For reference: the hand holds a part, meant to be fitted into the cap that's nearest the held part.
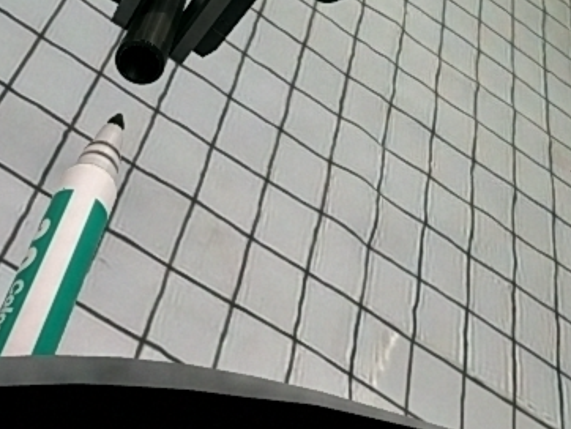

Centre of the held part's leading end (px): (120, 114)
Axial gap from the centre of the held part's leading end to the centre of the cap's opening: 21.7 mm
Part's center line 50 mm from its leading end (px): (68, 236)

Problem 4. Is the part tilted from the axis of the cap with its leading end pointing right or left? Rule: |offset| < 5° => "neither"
neither

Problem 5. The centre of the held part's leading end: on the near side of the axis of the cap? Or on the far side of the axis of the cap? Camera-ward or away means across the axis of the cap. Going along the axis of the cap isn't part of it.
Far side

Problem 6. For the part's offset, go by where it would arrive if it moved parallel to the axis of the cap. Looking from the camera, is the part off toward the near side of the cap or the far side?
Far side
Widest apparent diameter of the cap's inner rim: 41 px
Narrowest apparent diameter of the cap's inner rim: 35 px

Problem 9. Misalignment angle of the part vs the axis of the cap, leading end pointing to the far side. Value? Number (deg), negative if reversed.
-1
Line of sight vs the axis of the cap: 37°
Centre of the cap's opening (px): (139, 63)
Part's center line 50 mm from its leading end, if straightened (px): (70, 235)
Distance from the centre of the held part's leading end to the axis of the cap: 3.0 mm
